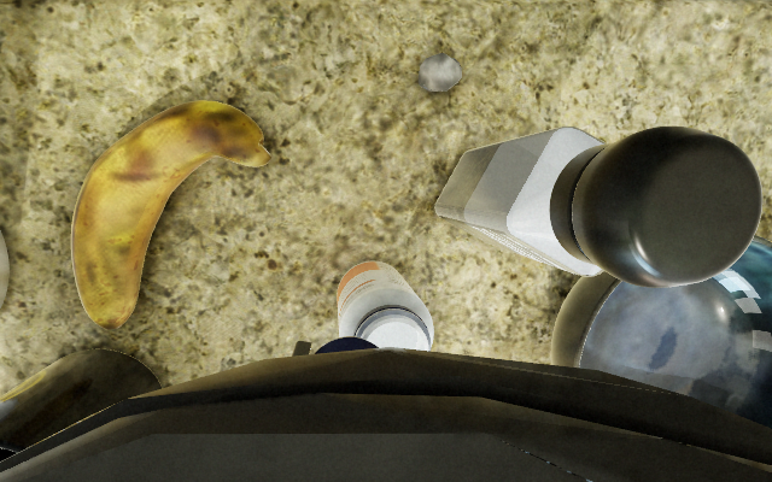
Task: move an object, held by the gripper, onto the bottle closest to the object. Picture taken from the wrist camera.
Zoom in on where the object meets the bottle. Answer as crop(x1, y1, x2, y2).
crop(200, 202, 480, 482)
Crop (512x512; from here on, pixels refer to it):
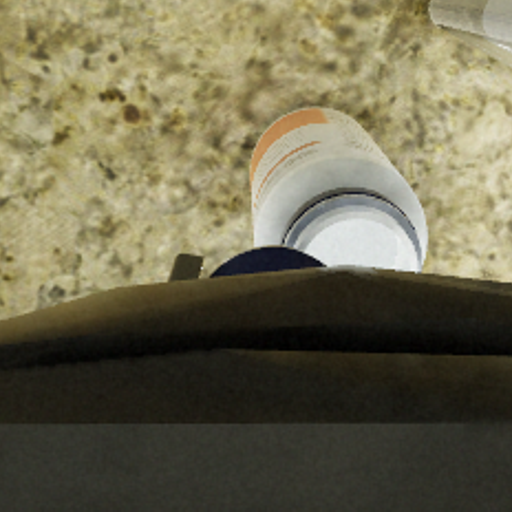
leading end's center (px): (271, 330)
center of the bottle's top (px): (355, 273)
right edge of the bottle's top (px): (417, 256)
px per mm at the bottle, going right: 3.9
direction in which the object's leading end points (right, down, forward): [-0.15, 0.16, 0.98]
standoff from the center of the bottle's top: 16.4 mm
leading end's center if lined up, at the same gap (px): (366, 302)
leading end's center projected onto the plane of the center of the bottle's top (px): (268, 299)

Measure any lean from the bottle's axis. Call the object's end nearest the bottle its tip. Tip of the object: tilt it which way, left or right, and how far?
4° to the right

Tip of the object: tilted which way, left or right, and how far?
4° to the left

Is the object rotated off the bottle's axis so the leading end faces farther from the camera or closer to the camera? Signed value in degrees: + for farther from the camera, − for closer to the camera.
16

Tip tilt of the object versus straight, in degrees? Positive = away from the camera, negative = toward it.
+16°

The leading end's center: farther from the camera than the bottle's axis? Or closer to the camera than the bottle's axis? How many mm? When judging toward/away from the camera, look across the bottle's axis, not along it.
farther, 0.5 mm

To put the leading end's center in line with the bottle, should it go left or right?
right
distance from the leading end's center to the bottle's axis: 22.9 mm
